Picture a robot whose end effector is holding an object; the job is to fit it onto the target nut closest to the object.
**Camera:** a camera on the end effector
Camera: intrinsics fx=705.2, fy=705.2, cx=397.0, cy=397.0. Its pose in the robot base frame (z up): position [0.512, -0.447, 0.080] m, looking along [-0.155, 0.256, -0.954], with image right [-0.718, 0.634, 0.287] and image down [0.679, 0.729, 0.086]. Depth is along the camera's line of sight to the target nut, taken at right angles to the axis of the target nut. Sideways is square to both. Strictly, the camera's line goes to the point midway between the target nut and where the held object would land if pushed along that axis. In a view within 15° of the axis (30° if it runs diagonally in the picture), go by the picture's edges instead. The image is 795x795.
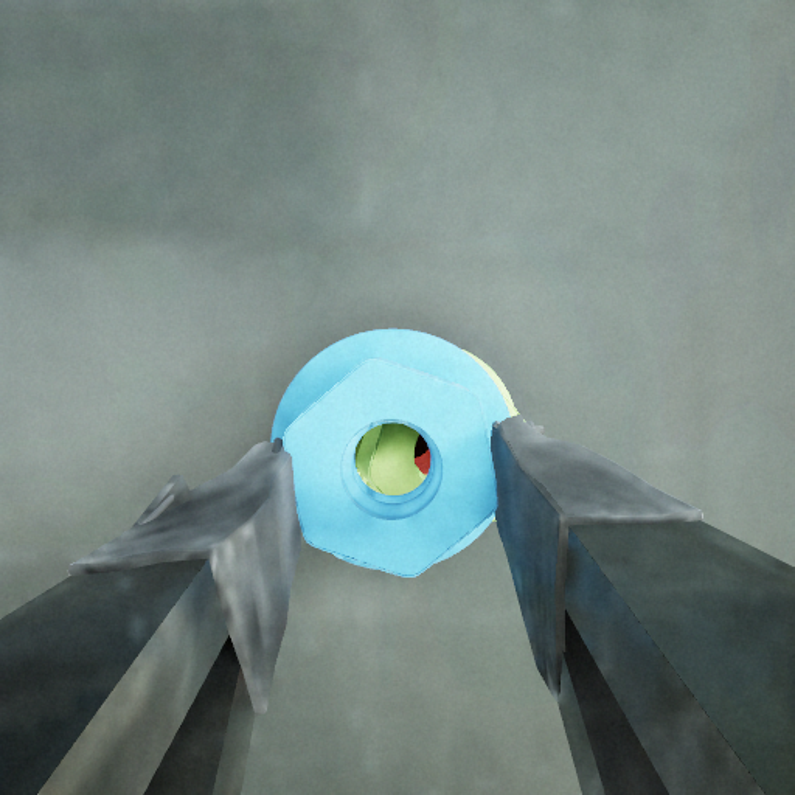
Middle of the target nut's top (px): (453, 454)
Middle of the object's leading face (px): (392, 450)
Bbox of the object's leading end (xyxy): [272, 328, 514, 567]
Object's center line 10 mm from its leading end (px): (391, 464)
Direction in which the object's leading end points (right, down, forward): [0.01, -0.11, 0.99]
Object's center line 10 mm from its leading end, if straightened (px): (414, 462)
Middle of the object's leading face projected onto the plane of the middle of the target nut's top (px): (380, 443)
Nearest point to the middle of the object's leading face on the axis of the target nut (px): (470, 461)
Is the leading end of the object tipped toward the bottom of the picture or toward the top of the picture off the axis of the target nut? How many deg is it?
Up, 9 degrees
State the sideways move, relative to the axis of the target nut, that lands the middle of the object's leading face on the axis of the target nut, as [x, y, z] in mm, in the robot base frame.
[-7.3, 9.5, 0.0]
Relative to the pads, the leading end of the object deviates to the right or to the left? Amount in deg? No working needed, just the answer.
0 degrees
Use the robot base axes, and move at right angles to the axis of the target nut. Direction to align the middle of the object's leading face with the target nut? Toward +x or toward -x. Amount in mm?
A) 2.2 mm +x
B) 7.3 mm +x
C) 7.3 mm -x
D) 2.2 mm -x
C
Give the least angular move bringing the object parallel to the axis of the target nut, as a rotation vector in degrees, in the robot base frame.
[-10, -14, 0]
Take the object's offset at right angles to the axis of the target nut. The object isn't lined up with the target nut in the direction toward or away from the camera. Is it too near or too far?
Too near
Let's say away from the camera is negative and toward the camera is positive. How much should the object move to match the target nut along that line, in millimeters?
-11.5 mm
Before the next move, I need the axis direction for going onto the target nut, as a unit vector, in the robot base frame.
[0.00, 0.00, -1.00]
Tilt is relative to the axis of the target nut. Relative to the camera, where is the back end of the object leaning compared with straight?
Toward the camera
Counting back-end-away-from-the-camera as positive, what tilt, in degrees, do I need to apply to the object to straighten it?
15 degrees
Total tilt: 17 degrees
